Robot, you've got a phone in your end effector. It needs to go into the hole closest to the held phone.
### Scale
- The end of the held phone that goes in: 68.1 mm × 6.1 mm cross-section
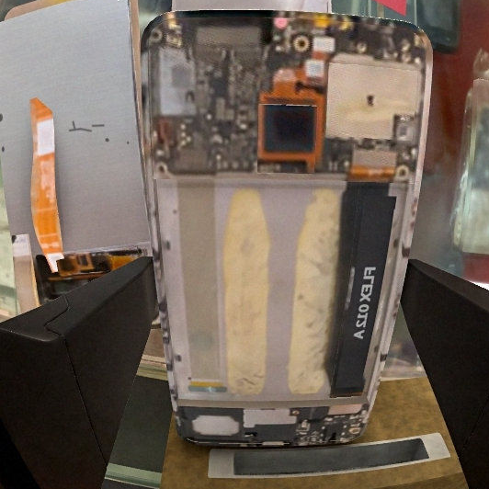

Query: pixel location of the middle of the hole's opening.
(334, 459)
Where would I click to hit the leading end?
(270, 440)
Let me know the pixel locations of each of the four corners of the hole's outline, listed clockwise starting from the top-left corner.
(233, 451), (421, 437), (429, 458), (233, 475)
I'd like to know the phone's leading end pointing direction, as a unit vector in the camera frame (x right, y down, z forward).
[-0.02, 0.94, 0.34]
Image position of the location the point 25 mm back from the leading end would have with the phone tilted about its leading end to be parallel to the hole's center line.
(274, 396)
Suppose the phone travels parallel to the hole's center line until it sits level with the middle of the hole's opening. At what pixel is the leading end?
(270, 444)
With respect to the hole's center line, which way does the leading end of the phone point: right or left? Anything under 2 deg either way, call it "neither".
neither
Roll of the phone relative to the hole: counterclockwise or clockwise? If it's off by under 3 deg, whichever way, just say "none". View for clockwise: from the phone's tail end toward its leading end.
none
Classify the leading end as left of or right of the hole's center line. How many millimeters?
24.1 mm left
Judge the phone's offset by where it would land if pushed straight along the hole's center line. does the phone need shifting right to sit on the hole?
yes
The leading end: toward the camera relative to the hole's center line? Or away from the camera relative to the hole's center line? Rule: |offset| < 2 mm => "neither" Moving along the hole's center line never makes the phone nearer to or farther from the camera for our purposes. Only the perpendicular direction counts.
Away
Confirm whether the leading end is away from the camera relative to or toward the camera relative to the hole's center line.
Away
